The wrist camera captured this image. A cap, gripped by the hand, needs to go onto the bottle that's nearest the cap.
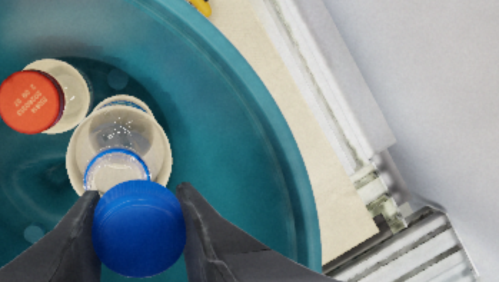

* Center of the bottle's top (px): [116, 188]
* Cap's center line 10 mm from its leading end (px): [139, 235]
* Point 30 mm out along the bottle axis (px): [113, 211]
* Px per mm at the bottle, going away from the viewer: 2.3
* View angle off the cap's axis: 28 degrees
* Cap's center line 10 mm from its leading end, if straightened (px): [139, 231]
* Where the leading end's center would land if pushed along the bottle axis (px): [136, 191]
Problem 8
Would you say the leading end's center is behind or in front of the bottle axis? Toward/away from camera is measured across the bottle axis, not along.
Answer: Behind
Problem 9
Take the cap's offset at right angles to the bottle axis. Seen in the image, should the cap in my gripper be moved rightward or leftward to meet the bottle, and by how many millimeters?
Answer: Leftward, 9 mm
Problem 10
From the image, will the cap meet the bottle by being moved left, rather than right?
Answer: Yes
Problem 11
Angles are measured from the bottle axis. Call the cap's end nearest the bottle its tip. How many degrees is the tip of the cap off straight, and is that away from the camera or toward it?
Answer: 8°, toward the camera
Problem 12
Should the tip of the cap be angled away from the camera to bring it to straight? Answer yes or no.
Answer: yes
